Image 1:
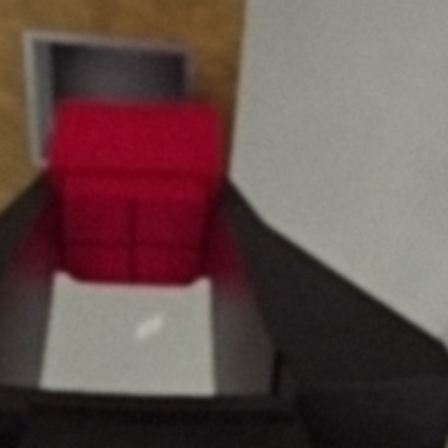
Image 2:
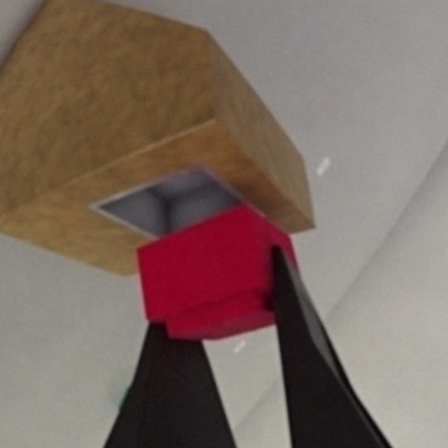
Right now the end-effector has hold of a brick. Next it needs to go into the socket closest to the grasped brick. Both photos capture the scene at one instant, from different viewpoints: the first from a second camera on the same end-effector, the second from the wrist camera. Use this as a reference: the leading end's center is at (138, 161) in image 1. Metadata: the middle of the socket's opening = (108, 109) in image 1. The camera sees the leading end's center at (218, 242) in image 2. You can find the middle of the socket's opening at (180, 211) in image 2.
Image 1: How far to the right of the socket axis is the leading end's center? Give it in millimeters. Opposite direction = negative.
9.1
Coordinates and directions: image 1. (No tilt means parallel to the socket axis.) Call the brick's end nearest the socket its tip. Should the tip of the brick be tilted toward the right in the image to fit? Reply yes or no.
yes
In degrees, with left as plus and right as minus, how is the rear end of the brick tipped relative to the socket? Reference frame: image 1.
-6.4°
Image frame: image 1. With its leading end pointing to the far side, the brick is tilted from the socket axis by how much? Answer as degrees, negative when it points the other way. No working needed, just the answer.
-2.1
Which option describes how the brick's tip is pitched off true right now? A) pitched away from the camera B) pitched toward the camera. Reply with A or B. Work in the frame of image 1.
B
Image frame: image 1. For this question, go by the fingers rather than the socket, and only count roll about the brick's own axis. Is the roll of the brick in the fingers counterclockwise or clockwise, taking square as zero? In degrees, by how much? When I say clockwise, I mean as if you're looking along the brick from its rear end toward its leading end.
counterclockwise, 0.4°
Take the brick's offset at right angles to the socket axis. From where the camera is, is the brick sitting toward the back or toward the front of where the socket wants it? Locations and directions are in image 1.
back
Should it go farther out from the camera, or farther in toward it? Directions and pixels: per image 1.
Farther in toward the camera, 4.1 mm.
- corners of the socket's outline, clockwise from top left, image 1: (32, 38), (185, 52), (179, 174), (39, 159)
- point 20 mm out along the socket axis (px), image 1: (90, 166)
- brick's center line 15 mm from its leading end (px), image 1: (134, 211)
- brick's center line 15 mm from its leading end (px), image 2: (228, 295)
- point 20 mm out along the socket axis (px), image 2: (182, 280)
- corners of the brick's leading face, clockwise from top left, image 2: (135, 248), (245, 202), (291, 237), (199, 270)
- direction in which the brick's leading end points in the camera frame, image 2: [-0.18, -0.92, 0.34]
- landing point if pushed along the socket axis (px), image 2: (215, 210)
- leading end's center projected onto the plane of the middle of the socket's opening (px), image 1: (144, 134)
